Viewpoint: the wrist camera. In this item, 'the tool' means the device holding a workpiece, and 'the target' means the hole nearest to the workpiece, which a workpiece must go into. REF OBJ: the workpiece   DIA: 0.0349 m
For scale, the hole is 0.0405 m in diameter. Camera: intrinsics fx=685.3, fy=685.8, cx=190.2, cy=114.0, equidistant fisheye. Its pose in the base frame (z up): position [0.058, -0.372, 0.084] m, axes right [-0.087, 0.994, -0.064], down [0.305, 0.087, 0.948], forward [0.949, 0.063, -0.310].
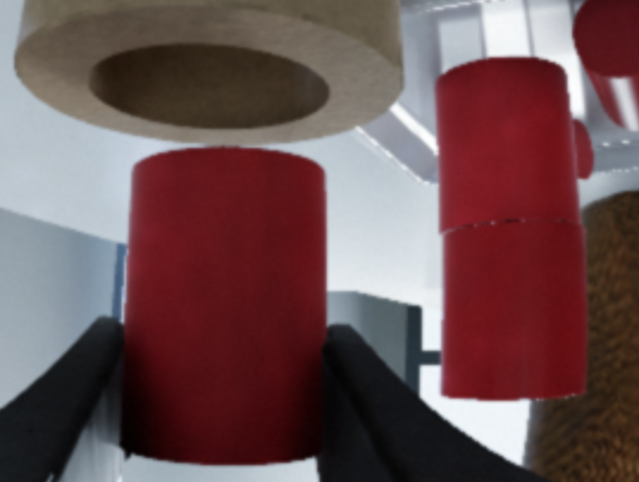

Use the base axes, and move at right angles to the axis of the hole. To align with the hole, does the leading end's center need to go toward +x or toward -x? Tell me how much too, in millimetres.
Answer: 12.2 mm -x

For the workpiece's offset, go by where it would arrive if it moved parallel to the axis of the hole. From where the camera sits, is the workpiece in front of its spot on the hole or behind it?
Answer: behind

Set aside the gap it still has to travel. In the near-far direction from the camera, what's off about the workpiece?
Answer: It's too far from the camera.

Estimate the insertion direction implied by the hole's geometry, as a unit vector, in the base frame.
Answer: [0.00, 0.00, -1.00]

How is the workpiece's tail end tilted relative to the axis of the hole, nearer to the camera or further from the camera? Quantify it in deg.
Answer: 1.4 degrees nearer

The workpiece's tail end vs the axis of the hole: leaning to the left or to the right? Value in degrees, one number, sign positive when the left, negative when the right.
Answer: -1.8

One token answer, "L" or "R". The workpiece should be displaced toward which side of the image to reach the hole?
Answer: L

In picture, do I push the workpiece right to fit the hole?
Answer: No
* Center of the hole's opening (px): (207, 93)
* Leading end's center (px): (228, 173)
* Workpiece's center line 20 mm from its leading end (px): (226, 284)
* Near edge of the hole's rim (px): (207, 43)
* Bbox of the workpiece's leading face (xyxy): [131, 145, 325, 195]
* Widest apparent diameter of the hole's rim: 243 px
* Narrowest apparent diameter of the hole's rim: 85 px
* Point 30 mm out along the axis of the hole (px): (196, 274)
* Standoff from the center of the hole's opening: 10.4 mm
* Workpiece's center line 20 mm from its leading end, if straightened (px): (222, 284)
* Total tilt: 2.3 degrees
